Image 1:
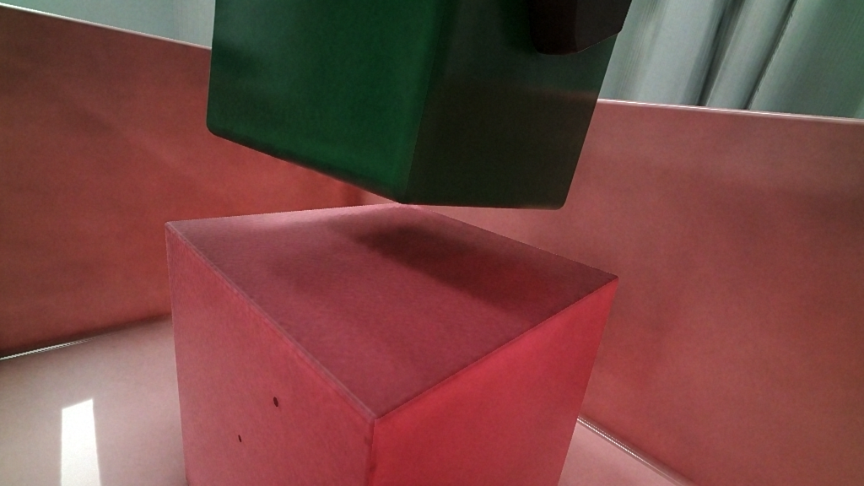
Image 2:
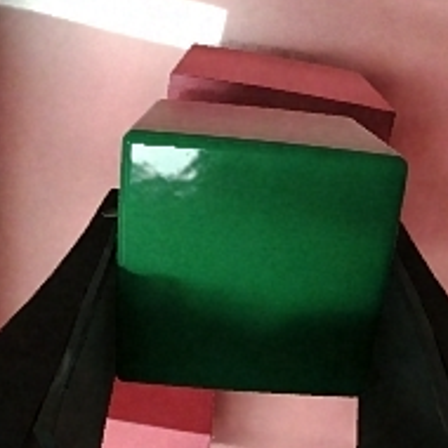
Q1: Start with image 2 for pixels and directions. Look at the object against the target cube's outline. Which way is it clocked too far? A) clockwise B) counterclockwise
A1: B

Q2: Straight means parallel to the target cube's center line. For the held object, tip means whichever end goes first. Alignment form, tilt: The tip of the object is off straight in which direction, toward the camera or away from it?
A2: The tip is off straight by 5° away from the camera.

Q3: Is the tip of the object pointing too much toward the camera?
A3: No

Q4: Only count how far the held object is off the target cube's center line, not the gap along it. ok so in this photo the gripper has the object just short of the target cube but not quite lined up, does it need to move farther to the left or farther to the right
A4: farther to the right

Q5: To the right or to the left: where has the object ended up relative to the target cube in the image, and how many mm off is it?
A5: To the left, 5.0 mm

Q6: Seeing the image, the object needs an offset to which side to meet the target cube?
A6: The right

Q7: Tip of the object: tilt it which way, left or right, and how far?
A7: 2° to the right

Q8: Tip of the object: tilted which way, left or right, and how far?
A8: 2° to the left

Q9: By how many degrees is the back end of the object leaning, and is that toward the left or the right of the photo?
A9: 2°, toward the right.

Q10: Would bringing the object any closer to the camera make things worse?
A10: Yes

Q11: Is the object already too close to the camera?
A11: Yes

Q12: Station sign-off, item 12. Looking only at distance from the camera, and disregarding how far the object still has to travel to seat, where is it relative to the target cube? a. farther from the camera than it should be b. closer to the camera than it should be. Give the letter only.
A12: b
